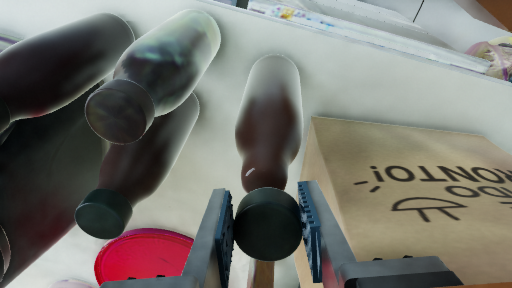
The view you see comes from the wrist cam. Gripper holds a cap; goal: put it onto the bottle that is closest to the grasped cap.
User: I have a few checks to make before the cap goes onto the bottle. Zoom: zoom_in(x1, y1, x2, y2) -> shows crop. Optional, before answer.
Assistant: zoom_in(200, 140, 330, 270)
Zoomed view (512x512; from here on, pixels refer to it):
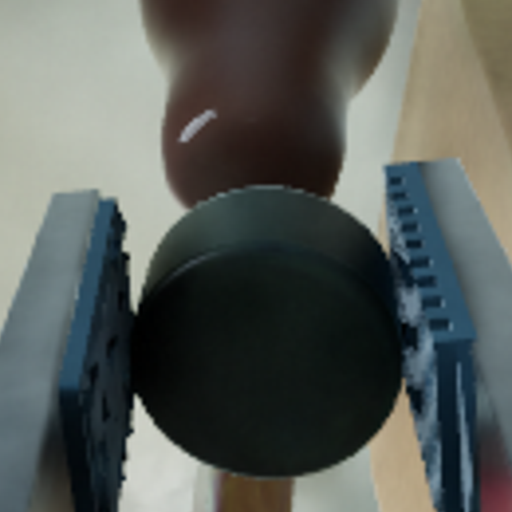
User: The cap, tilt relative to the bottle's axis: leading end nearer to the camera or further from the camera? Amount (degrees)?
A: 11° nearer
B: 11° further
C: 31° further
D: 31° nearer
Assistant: B
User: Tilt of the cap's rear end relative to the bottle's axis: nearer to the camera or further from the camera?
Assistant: nearer
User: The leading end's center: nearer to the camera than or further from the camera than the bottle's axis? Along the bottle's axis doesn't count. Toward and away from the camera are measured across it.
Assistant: nearer
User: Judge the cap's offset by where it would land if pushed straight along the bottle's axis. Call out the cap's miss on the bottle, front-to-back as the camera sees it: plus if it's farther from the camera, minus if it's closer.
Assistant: -2.0 mm
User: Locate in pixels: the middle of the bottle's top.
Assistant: x=249, y=182
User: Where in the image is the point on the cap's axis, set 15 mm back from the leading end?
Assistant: x=264, y=369
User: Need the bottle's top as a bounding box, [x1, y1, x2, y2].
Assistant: [175, 121, 324, 240]
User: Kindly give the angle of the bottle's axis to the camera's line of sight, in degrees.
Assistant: 38°
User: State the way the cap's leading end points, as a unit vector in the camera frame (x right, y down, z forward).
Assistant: [0.09, -0.33, 0.94]
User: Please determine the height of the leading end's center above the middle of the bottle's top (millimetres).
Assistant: 25.0 mm
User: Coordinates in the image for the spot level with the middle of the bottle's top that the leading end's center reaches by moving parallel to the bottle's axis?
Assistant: x=279, y=173
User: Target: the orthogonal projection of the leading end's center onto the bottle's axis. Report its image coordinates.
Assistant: x=238, y=307
